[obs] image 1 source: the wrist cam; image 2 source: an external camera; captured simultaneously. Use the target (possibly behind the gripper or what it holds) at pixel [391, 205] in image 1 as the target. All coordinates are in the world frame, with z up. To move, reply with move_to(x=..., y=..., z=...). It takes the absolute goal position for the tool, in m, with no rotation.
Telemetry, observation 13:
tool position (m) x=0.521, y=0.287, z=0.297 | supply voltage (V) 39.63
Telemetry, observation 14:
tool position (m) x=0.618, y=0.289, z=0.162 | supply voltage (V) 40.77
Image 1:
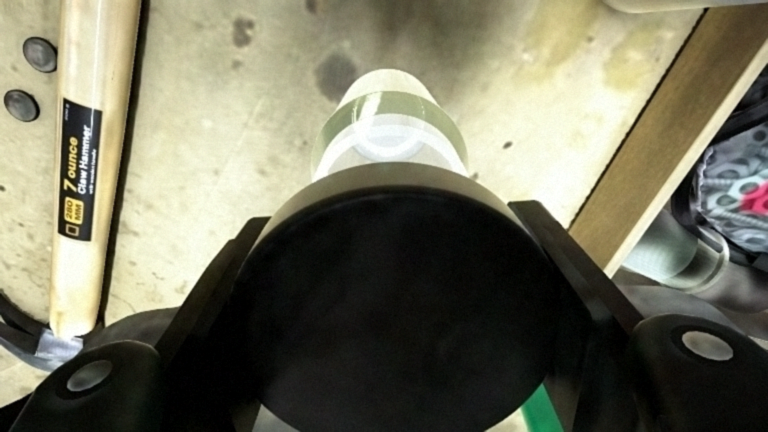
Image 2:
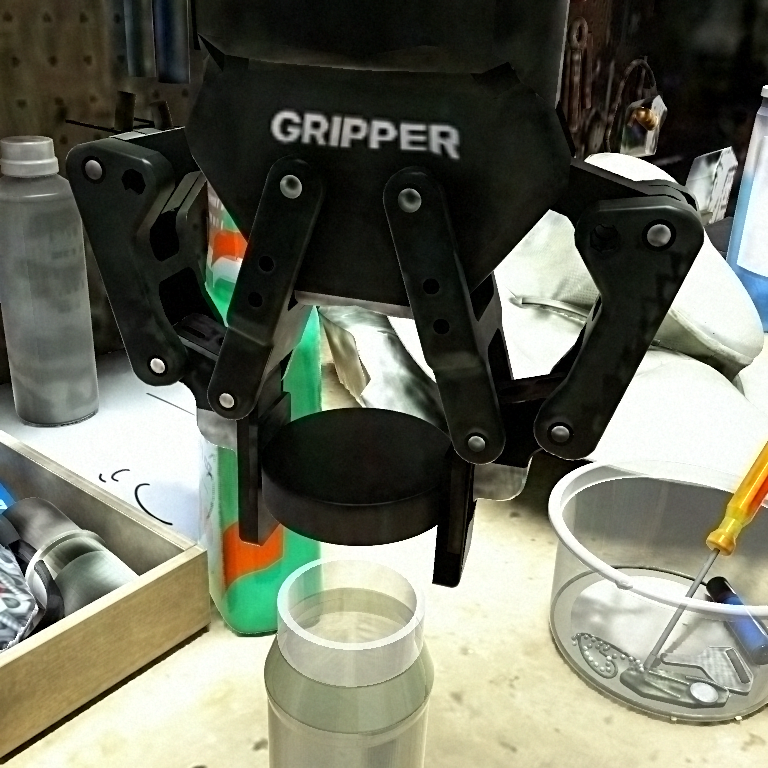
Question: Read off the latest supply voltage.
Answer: 40.77 V
